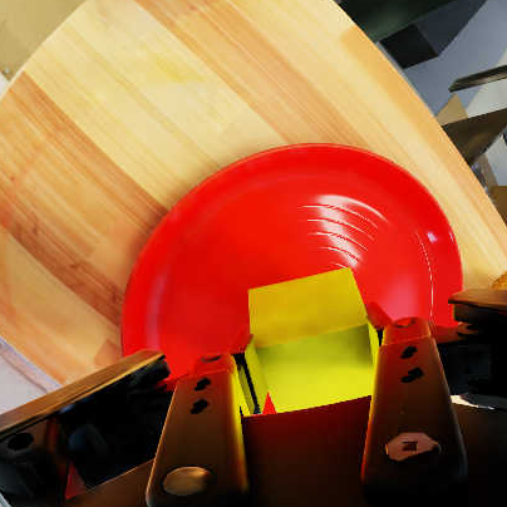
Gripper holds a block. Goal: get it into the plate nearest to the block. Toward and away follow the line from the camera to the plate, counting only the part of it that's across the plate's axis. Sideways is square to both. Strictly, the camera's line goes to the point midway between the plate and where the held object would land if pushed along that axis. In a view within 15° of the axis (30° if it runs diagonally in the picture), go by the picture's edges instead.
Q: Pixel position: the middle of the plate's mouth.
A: (323, 343)
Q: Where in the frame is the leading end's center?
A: (309, 319)
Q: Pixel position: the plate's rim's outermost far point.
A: (401, 421)
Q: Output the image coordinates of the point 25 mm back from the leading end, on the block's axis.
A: (316, 358)
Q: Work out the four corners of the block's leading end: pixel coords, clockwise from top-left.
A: (247, 289), (350, 266), (363, 344), (273, 364)
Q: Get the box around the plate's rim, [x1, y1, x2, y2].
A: [126, 148, 460, 473]
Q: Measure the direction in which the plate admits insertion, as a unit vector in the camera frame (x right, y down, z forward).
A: [-0.35, -0.10, 0.93]
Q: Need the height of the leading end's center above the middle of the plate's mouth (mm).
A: 13.5 mm
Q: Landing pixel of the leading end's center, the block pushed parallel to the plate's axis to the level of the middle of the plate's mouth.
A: (298, 308)
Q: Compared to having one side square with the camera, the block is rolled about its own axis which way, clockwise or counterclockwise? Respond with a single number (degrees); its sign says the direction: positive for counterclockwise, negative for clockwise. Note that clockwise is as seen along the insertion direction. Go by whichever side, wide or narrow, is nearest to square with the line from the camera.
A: +3
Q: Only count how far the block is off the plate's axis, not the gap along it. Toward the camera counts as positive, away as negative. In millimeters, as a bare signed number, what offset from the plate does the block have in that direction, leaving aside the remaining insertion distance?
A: 23.4
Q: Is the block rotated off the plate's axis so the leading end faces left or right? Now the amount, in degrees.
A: right, 18°
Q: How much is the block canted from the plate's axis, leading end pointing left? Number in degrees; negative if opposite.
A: -18
